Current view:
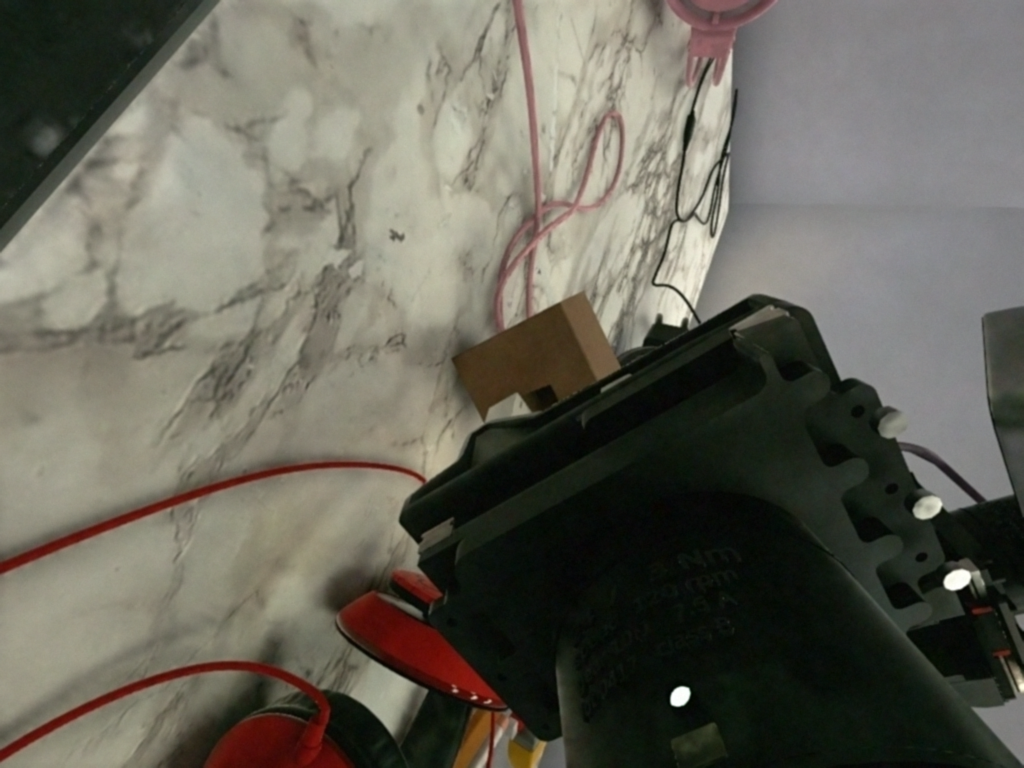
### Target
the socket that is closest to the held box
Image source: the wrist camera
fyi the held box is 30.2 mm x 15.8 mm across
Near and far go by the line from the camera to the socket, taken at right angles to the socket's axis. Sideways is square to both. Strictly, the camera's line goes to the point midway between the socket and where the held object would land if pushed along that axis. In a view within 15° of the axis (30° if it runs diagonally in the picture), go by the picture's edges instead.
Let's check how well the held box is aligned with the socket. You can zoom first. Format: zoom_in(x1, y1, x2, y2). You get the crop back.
zoom_in(450, 310, 610, 470)
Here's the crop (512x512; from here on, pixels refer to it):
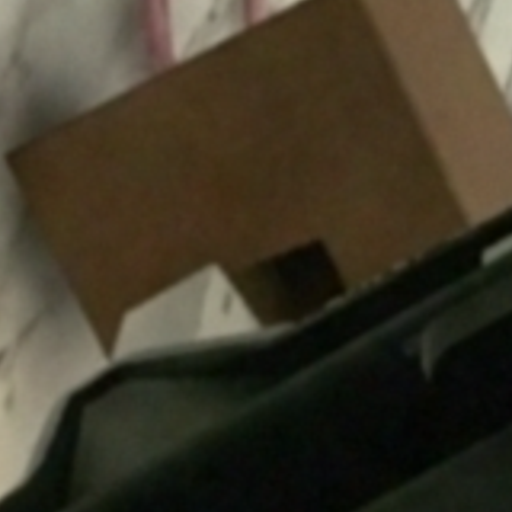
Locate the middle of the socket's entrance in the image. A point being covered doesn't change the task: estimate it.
(320, 355)
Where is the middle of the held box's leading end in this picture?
(228, 367)
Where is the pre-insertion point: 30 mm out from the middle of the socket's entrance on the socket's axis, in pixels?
(221, 440)
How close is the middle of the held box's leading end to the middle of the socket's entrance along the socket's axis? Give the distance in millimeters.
19.9 mm
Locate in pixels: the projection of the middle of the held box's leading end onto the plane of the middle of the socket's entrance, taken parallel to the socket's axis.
(292, 315)
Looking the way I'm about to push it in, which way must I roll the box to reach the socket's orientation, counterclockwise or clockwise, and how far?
Clockwise, 2°.
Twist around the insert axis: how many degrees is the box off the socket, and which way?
2°, counterclockwise
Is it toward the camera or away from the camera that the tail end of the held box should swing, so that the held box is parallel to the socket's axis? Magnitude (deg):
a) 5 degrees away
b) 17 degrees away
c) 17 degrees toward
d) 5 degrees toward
b
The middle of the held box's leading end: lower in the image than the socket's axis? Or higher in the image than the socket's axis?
higher
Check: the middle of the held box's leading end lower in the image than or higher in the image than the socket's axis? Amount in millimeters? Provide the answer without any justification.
higher, 7.5 mm
